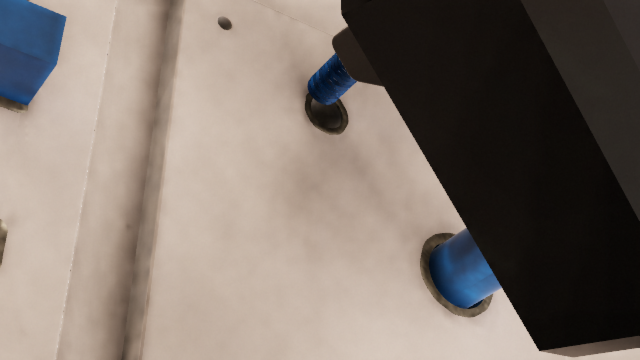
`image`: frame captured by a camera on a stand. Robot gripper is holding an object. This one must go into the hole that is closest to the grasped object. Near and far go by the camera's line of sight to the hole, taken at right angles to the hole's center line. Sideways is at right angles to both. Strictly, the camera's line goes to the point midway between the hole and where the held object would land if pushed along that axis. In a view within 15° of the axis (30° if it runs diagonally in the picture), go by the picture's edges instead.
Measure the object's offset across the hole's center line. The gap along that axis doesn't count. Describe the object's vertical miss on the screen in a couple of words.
Too far up
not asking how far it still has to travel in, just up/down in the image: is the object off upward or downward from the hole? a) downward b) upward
b
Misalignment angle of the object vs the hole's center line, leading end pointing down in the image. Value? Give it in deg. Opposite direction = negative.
1
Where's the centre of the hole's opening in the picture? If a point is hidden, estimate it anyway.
(326, 111)
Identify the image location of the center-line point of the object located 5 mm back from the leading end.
(333, 79)
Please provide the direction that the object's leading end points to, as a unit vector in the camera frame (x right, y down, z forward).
[-0.53, 0.46, 0.71]
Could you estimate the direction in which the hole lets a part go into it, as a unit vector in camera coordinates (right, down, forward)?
[-0.54, 0.45, 0.71]
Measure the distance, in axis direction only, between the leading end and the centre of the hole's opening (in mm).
2.3
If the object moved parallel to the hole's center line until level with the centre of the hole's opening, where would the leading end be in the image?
(316, 95)
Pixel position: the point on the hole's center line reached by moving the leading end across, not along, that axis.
(332, 106)
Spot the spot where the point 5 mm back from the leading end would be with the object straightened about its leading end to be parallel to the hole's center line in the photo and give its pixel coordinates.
(333, 79)
